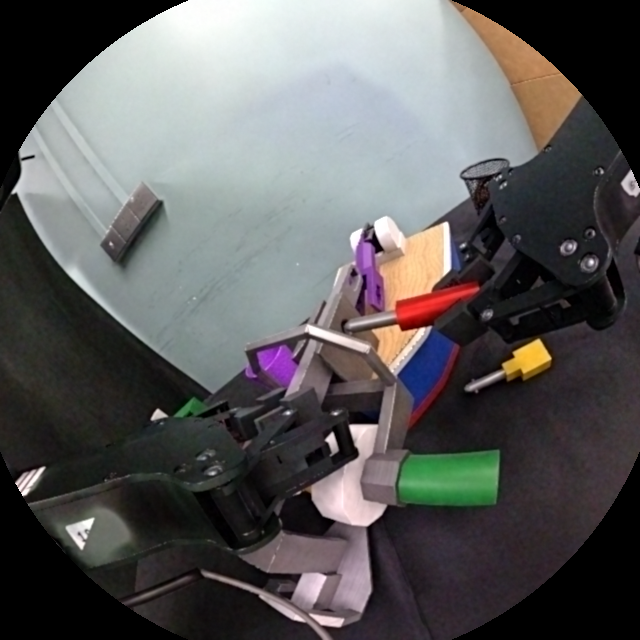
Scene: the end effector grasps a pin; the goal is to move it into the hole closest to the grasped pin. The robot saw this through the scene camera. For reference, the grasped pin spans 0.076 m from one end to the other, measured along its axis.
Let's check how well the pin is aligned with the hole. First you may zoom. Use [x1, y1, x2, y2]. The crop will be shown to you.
[310, 270, 410, 370]
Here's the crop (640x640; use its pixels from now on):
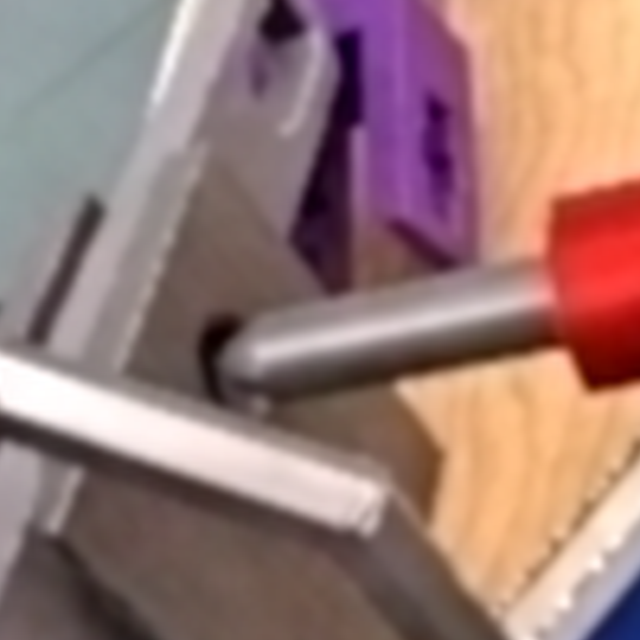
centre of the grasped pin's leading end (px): (231, 368)
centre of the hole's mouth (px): (234, 367)
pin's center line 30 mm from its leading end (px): (541, 304)
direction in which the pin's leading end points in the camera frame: [-0.79, 0.19, 0.58]
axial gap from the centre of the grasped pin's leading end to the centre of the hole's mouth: 4.1 mm
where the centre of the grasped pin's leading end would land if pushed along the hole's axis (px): (195, 378)
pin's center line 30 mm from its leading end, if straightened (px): (528, 285)

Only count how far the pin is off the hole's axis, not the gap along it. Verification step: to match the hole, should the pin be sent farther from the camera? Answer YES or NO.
YES

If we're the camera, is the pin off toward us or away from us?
toward us

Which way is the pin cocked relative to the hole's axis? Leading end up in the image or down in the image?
up

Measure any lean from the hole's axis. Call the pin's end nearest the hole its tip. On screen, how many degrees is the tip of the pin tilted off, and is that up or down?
3°, up

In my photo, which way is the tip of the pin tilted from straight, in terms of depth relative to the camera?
Toward the camera
